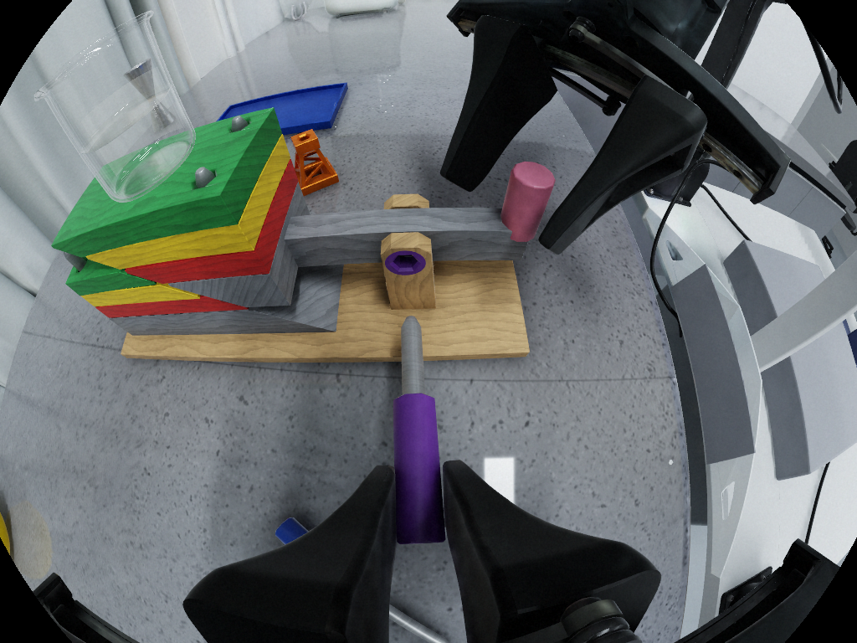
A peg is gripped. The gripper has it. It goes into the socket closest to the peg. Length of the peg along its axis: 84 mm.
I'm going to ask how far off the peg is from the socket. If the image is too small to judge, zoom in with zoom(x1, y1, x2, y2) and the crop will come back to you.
zoom(340, 230, 510, 400)
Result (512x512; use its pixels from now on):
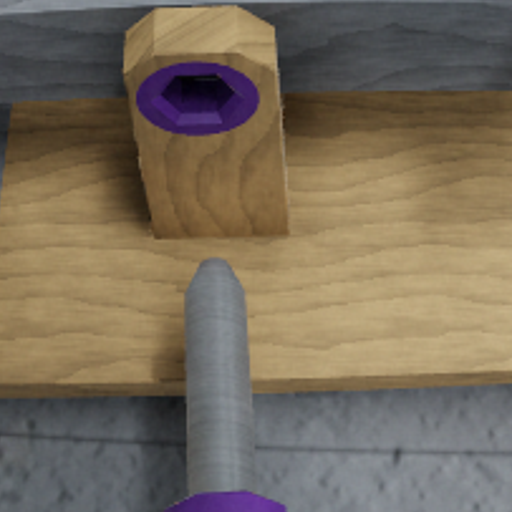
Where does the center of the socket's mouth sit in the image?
(198, 99)
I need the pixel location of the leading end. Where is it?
(214, 265)
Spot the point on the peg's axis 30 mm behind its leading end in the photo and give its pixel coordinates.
(221, 467)
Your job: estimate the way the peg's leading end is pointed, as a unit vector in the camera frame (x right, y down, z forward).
[-0.06, -0.79, 0.61]
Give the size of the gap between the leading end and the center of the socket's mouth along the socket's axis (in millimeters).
22 mm
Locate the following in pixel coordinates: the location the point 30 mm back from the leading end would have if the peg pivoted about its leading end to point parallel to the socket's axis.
(216, 484)
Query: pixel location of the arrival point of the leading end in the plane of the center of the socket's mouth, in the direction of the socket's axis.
(213, 132)
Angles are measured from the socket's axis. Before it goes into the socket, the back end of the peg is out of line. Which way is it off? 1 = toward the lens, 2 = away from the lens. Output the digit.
1
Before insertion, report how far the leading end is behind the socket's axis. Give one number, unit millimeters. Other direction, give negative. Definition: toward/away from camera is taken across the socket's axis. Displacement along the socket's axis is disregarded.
8
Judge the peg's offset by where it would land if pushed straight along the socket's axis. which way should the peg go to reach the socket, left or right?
left
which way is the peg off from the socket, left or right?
right
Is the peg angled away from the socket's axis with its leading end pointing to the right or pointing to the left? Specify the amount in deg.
Left, 1 deg
